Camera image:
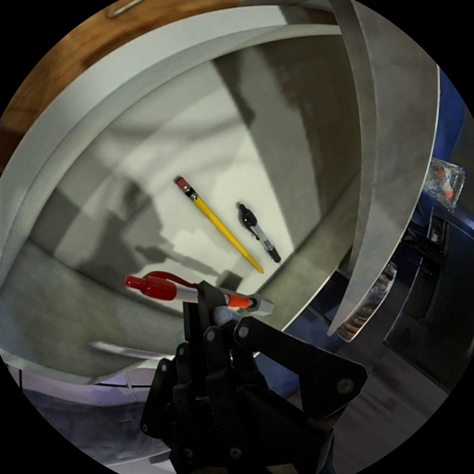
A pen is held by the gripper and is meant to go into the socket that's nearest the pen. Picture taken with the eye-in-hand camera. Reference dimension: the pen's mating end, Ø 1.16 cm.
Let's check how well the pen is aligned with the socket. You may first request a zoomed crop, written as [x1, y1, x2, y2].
[200, 260, 300, 360]
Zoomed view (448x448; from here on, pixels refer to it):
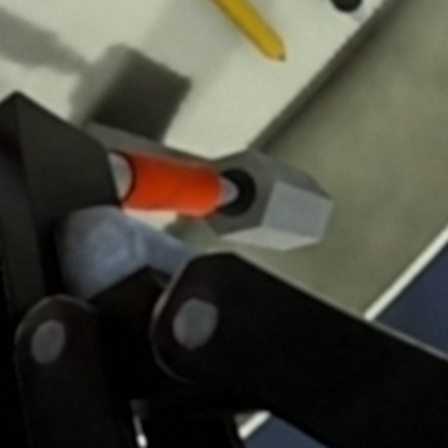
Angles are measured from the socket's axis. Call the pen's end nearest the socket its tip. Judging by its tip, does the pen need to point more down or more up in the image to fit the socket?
down
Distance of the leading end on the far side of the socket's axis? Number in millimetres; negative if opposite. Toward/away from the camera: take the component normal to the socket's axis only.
0.2
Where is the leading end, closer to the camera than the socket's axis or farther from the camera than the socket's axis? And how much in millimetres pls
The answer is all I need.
farther, 0.2 mm
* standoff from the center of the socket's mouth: 1.4 mm
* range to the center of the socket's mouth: 20.4 cm
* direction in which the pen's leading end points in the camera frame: [0.46, 0.36, 0.81]
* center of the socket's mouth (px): (233, 192)
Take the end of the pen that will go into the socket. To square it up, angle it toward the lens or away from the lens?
Toward the lens
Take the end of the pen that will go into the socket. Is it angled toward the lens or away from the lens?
Away from the lens
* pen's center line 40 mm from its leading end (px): (150, 183)
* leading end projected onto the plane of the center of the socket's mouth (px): (232, 193)
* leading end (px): (229, 192)
